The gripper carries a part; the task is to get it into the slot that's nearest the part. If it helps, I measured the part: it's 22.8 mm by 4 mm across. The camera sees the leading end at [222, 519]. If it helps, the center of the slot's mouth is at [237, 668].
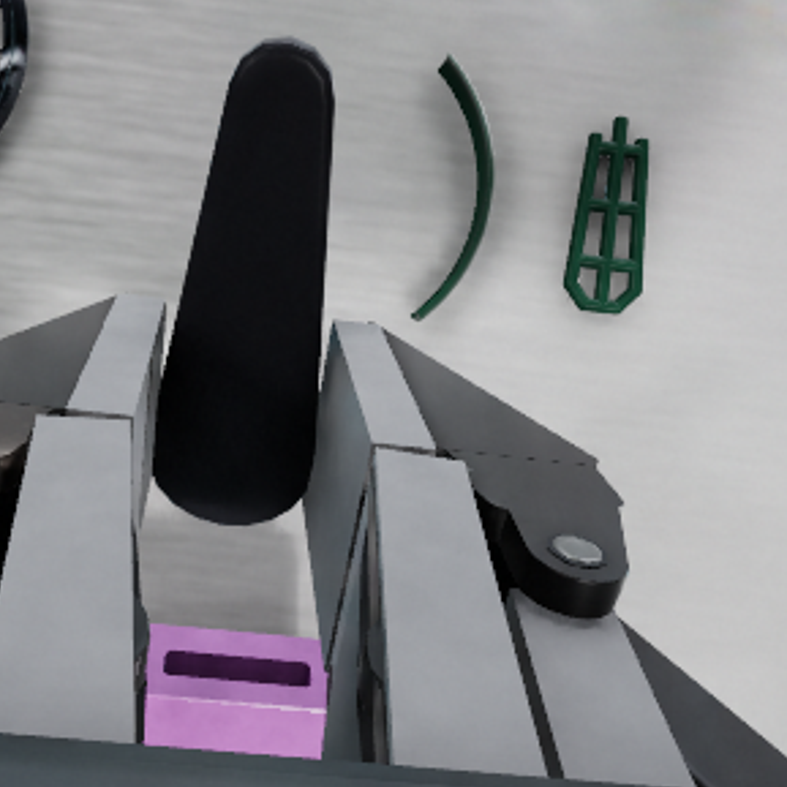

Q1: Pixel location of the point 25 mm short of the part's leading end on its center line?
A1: [241, 375]
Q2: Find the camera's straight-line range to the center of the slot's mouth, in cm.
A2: 15.0 cm
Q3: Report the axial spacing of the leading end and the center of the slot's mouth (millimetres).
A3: 34
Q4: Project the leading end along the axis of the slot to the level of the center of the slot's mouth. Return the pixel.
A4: [203, 696]
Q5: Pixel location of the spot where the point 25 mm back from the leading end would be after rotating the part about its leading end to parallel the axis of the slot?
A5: [240, 357]
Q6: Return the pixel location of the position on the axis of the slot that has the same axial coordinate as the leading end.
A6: [260, 497]
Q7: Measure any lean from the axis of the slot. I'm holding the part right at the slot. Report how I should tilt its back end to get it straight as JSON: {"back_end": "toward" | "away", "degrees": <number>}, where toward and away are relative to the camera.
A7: {"back_end": "away", "degrees": 12}
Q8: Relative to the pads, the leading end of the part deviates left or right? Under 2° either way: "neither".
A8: neither
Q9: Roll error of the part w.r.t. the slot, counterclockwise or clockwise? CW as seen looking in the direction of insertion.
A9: Clockwise
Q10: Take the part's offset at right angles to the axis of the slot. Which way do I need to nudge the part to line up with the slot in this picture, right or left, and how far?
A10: Right, 5 mm
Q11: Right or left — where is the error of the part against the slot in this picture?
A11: Left
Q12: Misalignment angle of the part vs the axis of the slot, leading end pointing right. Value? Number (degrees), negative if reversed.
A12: -1
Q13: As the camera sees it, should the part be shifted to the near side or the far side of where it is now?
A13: the far side
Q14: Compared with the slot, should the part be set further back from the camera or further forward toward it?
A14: Further back
